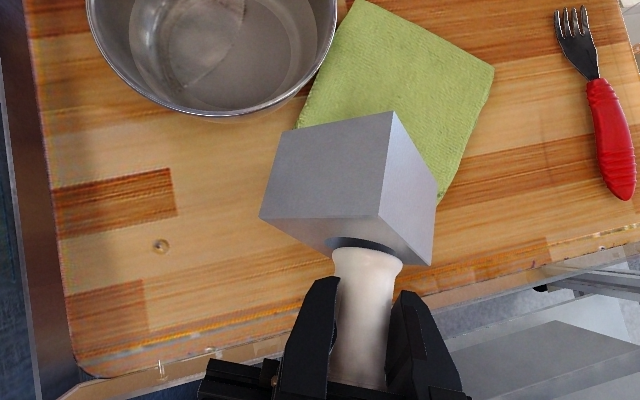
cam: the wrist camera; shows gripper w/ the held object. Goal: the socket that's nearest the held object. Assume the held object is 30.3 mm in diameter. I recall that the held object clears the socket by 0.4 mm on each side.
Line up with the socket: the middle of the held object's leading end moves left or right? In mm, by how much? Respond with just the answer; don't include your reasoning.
Left, 3.7 mm
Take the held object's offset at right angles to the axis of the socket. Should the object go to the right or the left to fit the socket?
It should go to the left.
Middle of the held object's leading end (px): (367, 256)
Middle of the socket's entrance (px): (359, 248)
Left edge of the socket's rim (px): (324, 242)
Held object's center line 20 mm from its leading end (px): (360, 303)
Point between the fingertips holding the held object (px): (360, 303)
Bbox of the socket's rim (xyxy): [324, 236, 396, 259]
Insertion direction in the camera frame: [0.20, -0.91, 0.36]
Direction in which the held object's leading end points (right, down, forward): [0.20, -0.91, 0.36]
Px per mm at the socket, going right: 2.4
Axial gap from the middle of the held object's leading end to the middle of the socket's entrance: 2.0 mm
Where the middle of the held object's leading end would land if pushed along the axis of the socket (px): (367, 252)
